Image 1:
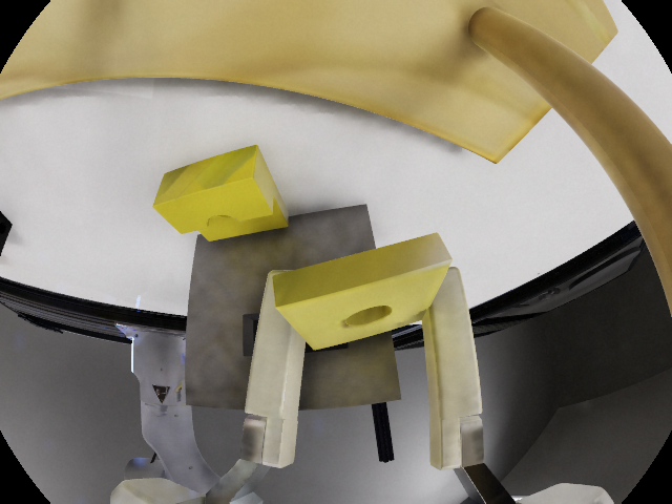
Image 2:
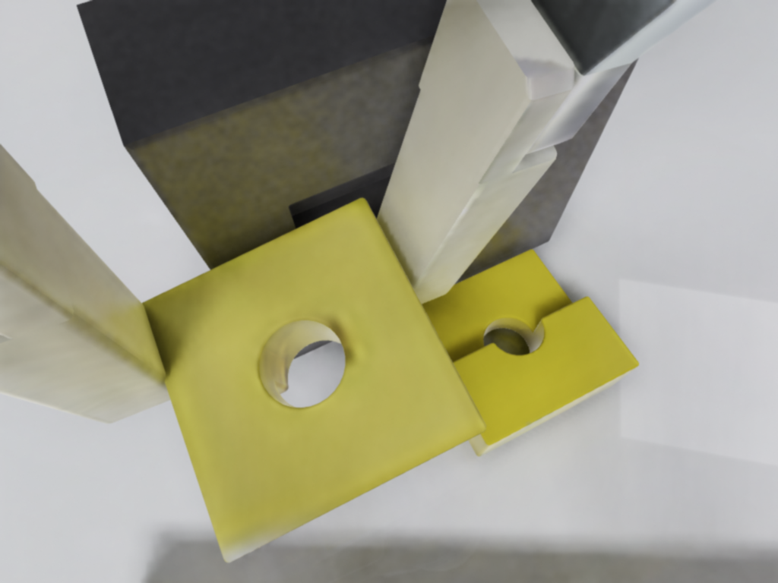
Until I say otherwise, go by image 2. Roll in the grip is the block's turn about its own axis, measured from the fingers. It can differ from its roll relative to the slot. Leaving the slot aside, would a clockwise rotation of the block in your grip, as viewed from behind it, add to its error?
No

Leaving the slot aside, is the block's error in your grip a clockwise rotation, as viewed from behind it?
No

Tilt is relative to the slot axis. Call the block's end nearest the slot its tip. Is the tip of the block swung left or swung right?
It's swung right.

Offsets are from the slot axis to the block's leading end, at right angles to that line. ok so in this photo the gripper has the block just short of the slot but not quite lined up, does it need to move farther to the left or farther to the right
farther to the right

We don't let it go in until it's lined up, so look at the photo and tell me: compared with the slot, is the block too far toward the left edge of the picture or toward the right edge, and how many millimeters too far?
Toward the left edge, 33.9 mm

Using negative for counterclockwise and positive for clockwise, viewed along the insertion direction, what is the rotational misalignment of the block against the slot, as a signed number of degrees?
-8°

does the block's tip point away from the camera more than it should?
no
